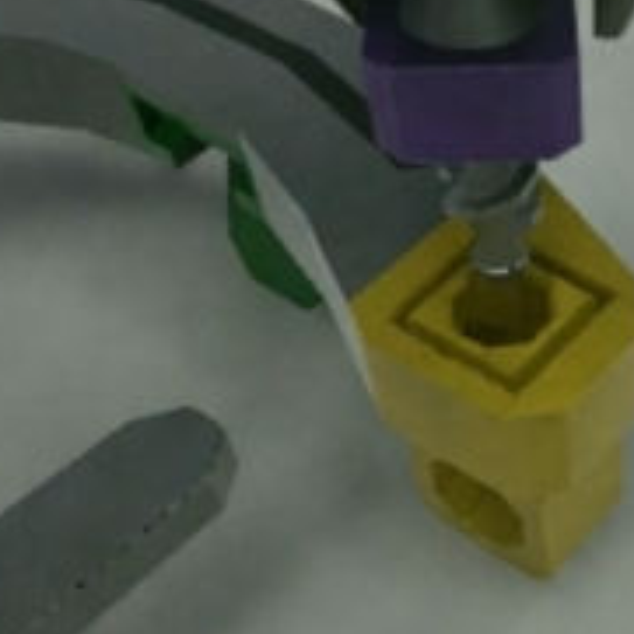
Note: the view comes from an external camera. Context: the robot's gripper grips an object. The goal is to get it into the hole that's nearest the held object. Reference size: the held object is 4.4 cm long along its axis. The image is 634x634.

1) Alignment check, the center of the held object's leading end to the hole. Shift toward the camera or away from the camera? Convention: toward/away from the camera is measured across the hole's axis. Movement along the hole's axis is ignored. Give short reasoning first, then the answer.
Bottom at [500, 271], hole at [501, 305]
Gap along the axis ≈ 1.2 mm
Pushed straight in, it lands at [501, 278]
Its miss has a component of 26.2 px away from the camera
Scale that way ≈ 5.98 px/mm
Offset = 26.2 / 5.98 = 4.4 mm
Final answer: toward
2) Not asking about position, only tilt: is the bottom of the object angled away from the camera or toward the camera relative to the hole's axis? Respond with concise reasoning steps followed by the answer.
If it were straight, the object would be seen about 45° from end-on
It's seen about 50° from end-on
Its rear end leans 50 - 45 = 5° away from the camera, so its bottom points toward the camera
Final answer: toward
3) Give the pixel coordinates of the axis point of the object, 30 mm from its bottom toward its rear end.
[475, 48]
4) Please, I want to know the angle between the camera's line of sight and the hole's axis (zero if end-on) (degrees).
44°
